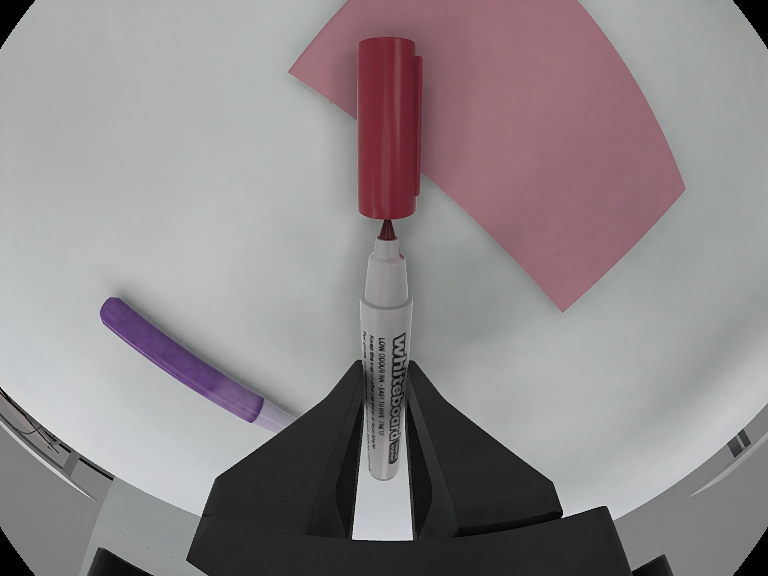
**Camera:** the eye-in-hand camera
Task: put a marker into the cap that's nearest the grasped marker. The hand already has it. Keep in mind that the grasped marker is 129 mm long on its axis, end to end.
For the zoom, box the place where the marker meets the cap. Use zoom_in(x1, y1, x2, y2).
zoom_in(320, 170, 460, 310)
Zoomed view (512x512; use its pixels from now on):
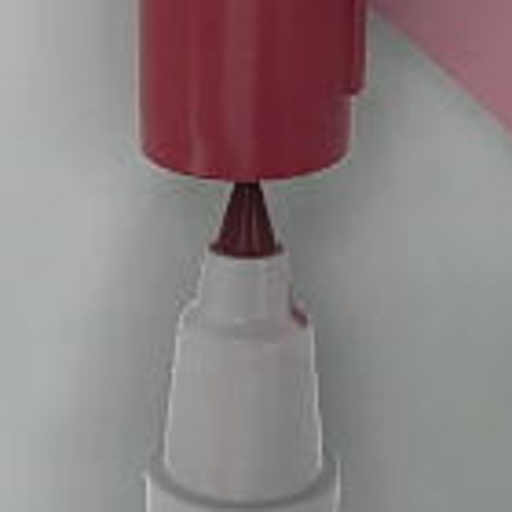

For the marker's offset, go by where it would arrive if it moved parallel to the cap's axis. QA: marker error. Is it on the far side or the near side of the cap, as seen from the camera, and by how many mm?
Far side, 2 mm

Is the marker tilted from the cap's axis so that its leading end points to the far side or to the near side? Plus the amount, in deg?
7 degrees to the far side

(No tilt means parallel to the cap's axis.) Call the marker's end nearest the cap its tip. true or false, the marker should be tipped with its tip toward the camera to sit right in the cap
true
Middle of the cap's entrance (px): (245, 144)
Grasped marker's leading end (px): (247, 169)
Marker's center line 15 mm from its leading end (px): (244, 351)
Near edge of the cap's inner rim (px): (245, 178)
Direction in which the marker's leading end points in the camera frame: [0.01, -0.89, -0.46]
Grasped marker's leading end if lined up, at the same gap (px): (245, 176)
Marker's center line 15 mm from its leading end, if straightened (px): (247, 342)
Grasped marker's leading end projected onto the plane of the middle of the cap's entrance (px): (247, 138)
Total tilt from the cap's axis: 7 degrees
